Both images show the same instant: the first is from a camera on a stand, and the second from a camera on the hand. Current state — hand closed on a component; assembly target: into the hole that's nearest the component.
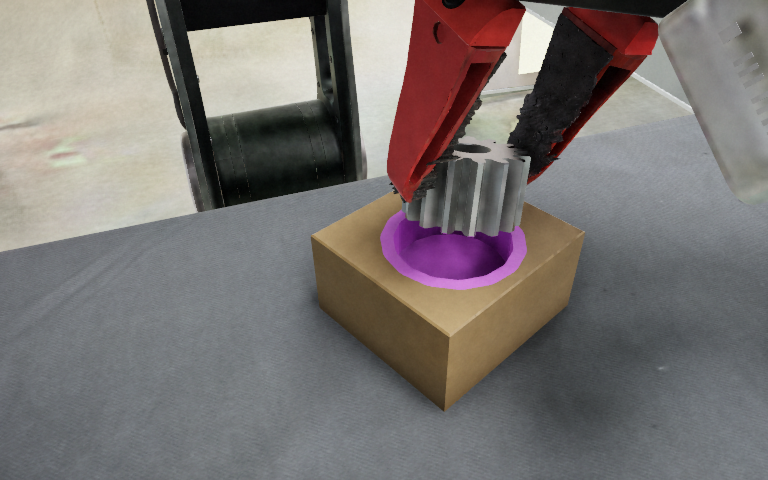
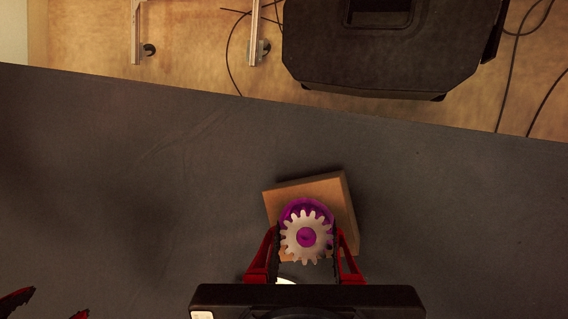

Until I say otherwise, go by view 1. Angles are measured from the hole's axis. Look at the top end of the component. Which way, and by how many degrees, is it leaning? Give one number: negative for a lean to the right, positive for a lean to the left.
-3°
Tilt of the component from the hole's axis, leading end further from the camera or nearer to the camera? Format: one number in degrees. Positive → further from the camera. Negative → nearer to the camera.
-18
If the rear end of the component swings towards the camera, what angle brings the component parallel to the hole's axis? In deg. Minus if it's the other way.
18
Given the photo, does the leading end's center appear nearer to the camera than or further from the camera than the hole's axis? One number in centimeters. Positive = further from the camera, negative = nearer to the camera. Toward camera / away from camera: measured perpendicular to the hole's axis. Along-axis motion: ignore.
0.11
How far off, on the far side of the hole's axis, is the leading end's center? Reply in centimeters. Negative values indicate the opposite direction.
0.11
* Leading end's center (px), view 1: (460, 216)
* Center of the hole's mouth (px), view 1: (452, 239)
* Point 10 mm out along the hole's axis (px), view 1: (454, 217)
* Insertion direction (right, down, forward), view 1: [0.02, 0.78, 0.63]
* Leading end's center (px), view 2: (306, 231)
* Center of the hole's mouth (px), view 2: (306, 226)
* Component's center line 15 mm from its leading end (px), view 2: (306, 234)
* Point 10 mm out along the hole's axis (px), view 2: (304, 230)
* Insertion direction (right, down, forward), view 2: [0.33, -0.11, 0.94]
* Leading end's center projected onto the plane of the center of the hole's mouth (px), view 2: (309, 227)
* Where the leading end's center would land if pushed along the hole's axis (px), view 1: (458, 237)
